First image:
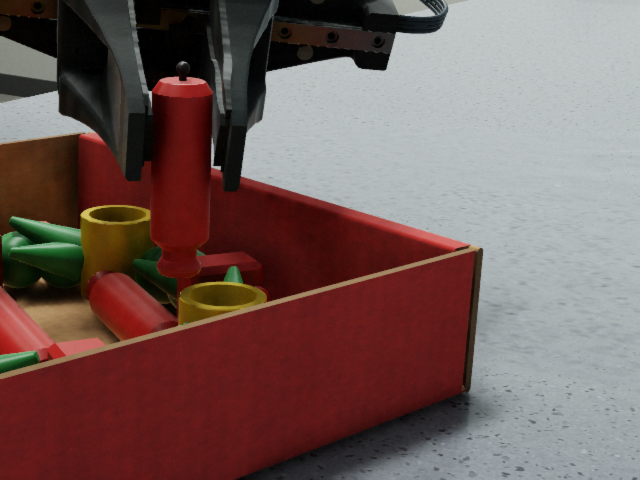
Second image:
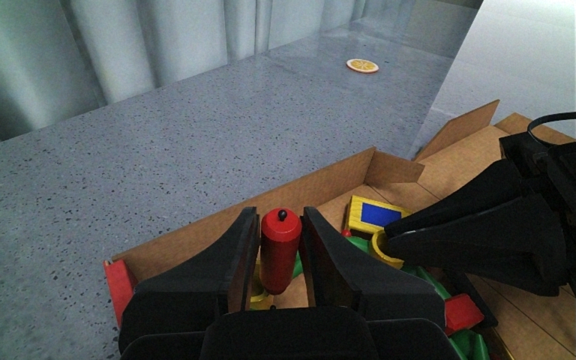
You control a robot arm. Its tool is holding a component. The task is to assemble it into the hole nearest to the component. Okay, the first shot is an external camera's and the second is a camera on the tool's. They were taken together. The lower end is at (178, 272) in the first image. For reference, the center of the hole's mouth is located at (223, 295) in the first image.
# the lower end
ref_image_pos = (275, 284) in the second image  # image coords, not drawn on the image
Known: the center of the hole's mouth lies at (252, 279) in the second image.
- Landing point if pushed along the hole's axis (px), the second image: (274, 289)
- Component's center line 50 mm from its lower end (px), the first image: (182, 91)
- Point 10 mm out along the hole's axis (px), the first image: (224, 260)
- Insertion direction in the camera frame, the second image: [-0.09, 0.73, 0.68]
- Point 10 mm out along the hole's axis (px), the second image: (252, 270)
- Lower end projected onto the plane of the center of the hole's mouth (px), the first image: (178, 289)
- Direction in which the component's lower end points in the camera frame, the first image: [-0.05, 0.96, 0.28]
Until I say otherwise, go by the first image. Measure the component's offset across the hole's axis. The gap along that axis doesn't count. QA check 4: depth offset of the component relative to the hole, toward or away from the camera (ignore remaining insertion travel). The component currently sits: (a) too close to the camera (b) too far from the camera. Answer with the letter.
b
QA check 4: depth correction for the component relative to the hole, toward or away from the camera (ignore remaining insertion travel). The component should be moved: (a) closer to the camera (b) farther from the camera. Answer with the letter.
a
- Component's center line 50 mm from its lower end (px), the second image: (281, 224)
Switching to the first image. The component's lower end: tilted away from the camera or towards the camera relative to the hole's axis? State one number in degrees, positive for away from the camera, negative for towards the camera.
+0.3
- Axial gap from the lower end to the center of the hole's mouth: 5 mm
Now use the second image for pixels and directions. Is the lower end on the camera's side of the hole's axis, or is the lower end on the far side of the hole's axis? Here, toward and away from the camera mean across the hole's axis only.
Camera's side
